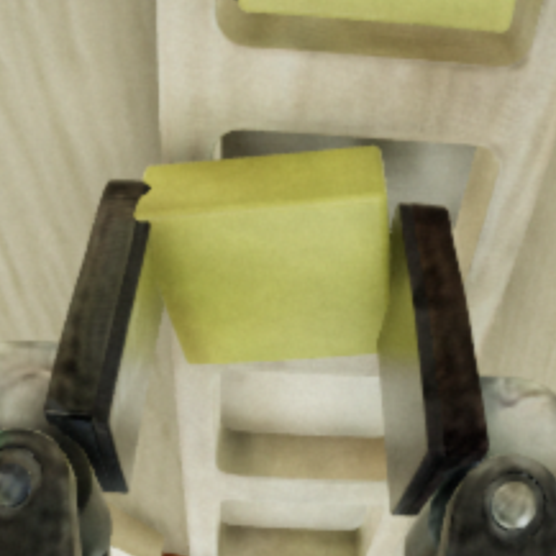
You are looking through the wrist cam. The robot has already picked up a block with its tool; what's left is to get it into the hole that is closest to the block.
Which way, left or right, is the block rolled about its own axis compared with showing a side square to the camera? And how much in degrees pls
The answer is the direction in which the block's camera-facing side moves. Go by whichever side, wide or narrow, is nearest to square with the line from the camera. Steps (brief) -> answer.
Across its leading end, its midline runs from (170, 245) to (385, 228)
Square to the camera, that would run from (167, 232) to (384, 242)
So it's rolled about 10° left
=> 10° left
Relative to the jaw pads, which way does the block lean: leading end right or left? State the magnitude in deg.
0°
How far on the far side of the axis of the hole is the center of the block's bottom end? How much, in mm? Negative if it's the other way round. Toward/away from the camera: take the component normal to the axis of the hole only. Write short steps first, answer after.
Leading end at (276, 238), hole at (346, 246)
Gap along the axis ≈ 1.0 mm
Pushed straight in, it lands at (276, 233)
Its miss has a component of 14.2 px closer to the camera
Scale that way ≈ 5.08 px/mm
Offset = 14.2 / 5.08 = 2.8 mm
=> -2.8
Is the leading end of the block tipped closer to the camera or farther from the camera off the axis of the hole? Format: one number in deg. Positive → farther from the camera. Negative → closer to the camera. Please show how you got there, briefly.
If it were straight, the block would be seen about 42° from end-on
It's seen about 45° from end-on
Its back end leans 45 - 42 = 3° farther from the camera, so its leading end points closer to the camera
=> -3
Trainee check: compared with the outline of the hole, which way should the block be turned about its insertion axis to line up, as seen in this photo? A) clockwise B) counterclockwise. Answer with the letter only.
A
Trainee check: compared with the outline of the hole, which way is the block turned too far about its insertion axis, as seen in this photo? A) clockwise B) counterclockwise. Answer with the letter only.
B
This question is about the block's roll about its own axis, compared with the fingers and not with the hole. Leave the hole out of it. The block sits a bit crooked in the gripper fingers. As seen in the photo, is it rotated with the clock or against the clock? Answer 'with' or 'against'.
against
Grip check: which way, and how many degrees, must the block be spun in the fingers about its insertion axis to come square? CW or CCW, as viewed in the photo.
CW 12°
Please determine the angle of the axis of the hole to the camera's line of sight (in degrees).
43
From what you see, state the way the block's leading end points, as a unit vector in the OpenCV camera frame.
[0.02, -0.59, 0.81]
